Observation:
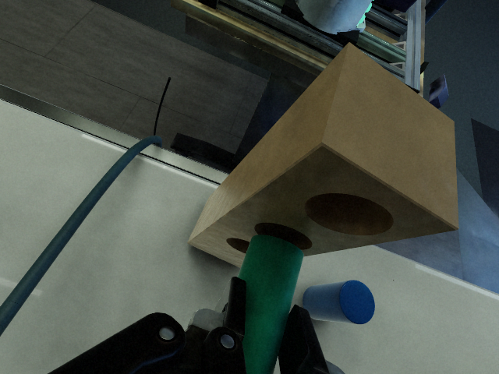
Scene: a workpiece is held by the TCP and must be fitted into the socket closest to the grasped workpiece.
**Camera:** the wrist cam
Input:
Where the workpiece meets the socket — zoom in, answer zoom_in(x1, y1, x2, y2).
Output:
zoom_in(180, 184, 370, 374)
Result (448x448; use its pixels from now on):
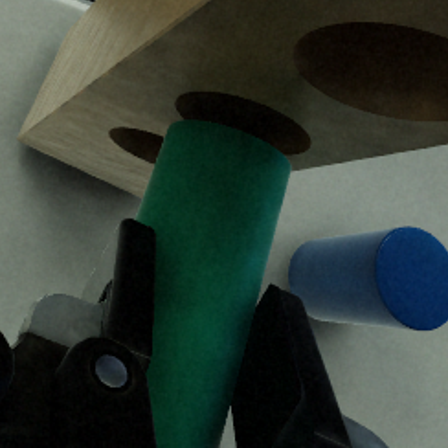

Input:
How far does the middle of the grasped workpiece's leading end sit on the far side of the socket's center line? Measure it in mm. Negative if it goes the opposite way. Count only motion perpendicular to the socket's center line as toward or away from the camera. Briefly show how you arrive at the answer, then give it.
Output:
Leading end at (228, 147), socket at (241, 125)
Gap along the axis ≈ 2.6 mm
Pushed straight in, it lands at (232, 137)
Its miss has a component of 14.3 px away from the camera
Scale that way ≈ 1.47 px/mm
Offset = 14.3 / 1.47 = 9.7 mm
Final answer: 9.7

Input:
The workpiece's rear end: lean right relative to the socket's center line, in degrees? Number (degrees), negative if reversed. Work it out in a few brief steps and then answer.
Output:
Leading end at (228, 147)
50 mm back along its center line: (155, 384)
If it were straight, that would be at (157, 385)
The difference has a component of 2.2 px left
At about 5.21 px/mm, that's 2.2 / 5.21 = 0.4 mm
Its rear end leans asin(0.4 / 50) = 0° that way
Final answer: 0

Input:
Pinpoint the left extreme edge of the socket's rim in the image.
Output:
(174, 103)

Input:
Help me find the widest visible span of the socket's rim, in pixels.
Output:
142

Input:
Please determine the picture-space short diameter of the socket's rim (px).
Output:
49

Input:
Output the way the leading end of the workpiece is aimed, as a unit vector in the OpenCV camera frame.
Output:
[0.34, -0.82, 0.46]

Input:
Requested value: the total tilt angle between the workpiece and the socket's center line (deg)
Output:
1
